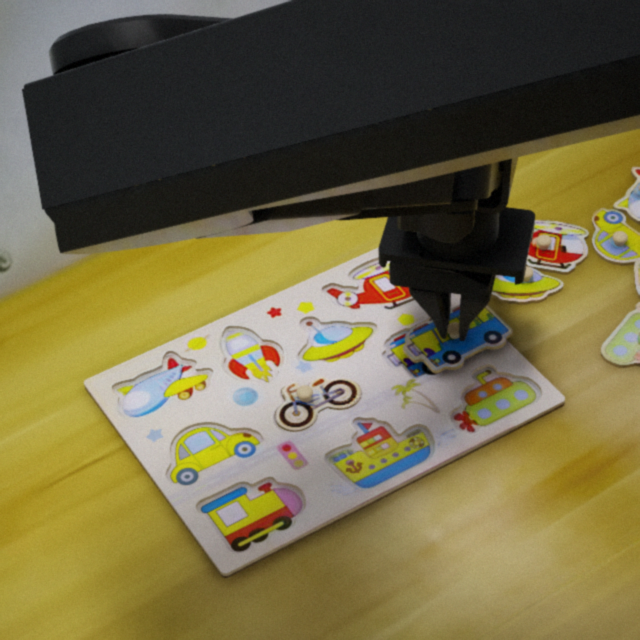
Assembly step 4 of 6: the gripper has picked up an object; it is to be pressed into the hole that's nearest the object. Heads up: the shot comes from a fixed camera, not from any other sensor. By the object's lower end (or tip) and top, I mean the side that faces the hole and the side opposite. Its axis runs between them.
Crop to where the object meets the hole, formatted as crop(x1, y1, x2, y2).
crop(320, 190, 570, 440)
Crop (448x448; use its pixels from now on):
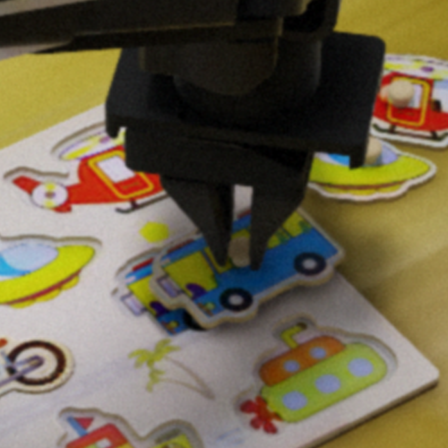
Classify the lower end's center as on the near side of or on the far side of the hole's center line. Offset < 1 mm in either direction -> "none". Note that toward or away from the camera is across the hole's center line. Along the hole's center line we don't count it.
far side
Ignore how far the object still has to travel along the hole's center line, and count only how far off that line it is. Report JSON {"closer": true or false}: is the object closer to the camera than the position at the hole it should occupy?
{"closer": false}
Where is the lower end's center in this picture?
(242, 267)
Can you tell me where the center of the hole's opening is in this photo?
(206, 275)
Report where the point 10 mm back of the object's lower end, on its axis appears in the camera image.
(242, 251)
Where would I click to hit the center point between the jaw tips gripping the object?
(240, 257)
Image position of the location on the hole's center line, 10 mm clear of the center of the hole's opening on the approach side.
(206, 259)
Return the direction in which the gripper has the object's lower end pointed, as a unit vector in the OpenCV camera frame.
[0.05, 0.70, 0.71]
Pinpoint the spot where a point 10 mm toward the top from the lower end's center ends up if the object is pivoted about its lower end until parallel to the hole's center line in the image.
(242, 251)
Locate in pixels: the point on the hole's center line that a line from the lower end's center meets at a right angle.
(206, 271)
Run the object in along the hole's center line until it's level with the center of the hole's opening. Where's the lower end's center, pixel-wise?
(242, 271)
